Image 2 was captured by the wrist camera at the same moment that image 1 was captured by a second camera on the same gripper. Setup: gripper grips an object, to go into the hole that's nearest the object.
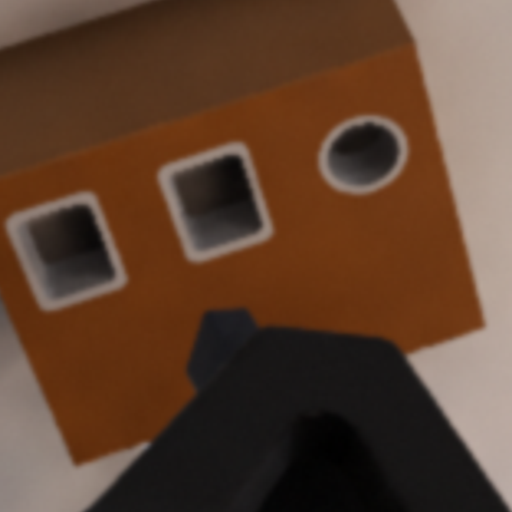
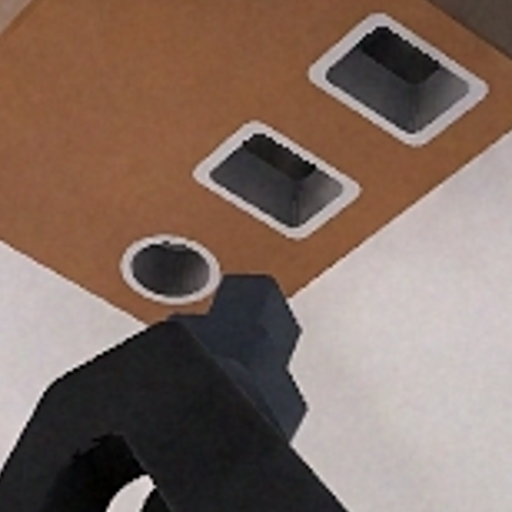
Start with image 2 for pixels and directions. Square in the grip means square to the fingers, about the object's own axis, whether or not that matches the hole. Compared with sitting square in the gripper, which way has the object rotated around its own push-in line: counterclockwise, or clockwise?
It has rotated clockwise, by 12 degrees.
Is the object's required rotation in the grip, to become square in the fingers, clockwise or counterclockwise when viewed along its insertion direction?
Counterclockwise
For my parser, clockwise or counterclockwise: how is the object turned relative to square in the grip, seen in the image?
clockwise
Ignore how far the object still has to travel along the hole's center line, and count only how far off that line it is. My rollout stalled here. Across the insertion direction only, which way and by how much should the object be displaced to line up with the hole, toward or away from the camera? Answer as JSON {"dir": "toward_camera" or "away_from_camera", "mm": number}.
{"dir": "away_from_camera", "mm": 4.5}
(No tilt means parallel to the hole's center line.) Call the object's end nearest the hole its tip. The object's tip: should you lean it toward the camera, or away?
away
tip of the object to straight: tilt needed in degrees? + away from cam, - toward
+6°
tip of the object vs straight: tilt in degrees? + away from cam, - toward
-6°
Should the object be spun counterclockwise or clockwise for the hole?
Counterclockwise
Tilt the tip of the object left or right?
Left
